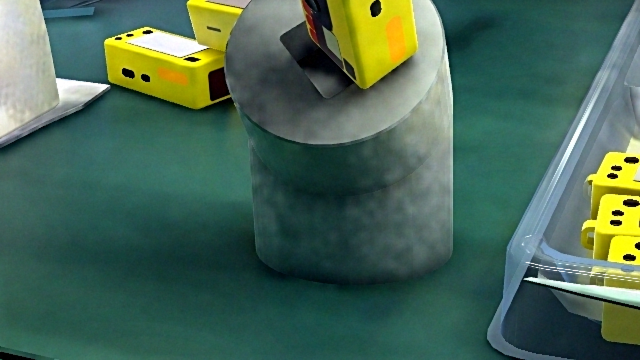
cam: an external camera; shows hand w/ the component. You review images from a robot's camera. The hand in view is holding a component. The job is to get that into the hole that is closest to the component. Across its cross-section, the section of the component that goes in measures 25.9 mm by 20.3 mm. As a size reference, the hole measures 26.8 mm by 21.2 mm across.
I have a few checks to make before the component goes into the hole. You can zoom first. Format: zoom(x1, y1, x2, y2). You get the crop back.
zoom(240, 0, 500, 260)
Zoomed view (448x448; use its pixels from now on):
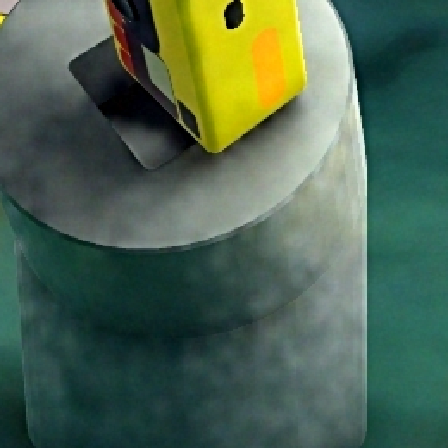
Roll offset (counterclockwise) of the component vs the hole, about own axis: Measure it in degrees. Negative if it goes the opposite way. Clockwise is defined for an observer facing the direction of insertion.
6
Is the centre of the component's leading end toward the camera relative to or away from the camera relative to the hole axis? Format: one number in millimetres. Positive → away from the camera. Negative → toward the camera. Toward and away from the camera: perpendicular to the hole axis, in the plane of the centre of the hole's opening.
-2.6
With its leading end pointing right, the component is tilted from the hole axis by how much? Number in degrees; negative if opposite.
-1
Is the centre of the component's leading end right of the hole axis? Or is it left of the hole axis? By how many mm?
8.7 mm right
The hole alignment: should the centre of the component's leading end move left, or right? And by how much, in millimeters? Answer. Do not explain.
8.7 mm left
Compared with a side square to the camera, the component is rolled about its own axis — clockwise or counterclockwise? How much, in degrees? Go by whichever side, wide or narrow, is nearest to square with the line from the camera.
29° counterclockwise
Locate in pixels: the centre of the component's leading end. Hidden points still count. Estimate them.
(213, 78)
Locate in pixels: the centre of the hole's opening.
(159, 84)
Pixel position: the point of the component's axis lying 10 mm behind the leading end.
(206, 42)
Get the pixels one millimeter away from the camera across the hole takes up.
5.0
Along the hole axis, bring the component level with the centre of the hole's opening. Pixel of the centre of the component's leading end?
(214, 82)
